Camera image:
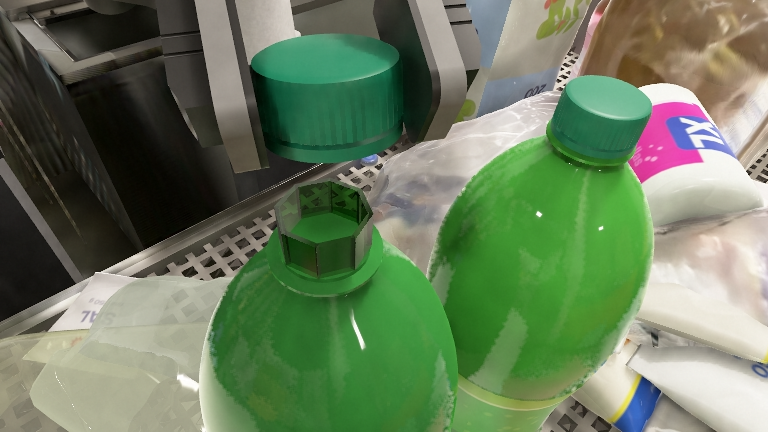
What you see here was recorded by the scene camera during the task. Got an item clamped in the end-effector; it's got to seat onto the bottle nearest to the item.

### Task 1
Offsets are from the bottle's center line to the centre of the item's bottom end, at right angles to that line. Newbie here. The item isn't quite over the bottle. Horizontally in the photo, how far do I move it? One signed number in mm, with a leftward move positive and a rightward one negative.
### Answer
+2.9 mm

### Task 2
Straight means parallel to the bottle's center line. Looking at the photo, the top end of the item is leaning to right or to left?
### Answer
left

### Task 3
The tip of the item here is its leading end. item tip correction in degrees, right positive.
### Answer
-3

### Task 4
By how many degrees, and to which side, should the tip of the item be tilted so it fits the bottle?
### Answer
3° to the left

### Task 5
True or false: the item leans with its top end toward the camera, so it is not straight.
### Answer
False

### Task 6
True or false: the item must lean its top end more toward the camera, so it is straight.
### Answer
True

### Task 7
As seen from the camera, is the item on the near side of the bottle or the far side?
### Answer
near

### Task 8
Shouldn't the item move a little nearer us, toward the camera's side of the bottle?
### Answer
No

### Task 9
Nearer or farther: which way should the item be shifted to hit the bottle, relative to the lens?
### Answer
Farther
